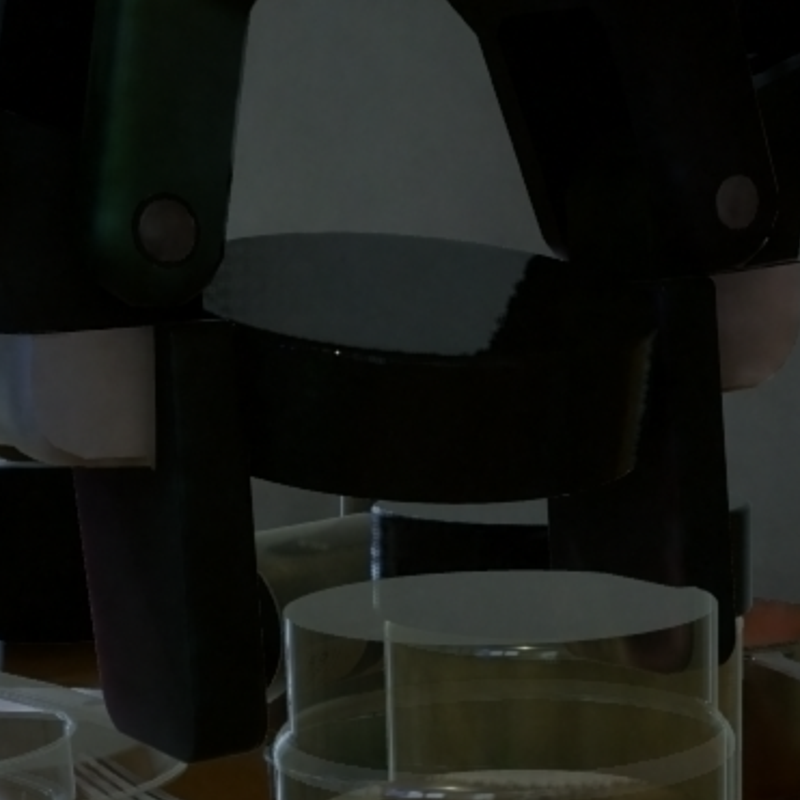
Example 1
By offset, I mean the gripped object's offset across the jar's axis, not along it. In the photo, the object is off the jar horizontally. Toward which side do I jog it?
The right side
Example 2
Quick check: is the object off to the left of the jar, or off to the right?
It's off to the left.
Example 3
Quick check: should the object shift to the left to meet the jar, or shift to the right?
It should shift to the right.
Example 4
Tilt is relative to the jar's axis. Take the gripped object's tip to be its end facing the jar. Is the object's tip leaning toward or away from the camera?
It's leaning away from the camera.
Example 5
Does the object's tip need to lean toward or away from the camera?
It needs to lean toward the camera.
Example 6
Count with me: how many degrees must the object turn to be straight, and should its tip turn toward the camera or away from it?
12 degrees, toward the camera.
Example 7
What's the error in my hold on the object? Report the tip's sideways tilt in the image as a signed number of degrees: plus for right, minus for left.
-5°
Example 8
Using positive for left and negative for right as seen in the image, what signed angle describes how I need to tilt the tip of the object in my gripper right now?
-5°
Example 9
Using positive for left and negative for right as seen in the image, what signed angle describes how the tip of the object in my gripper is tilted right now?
5°
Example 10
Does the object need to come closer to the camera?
Yes.
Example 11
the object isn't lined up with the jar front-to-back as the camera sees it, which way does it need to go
forward, toward the camera
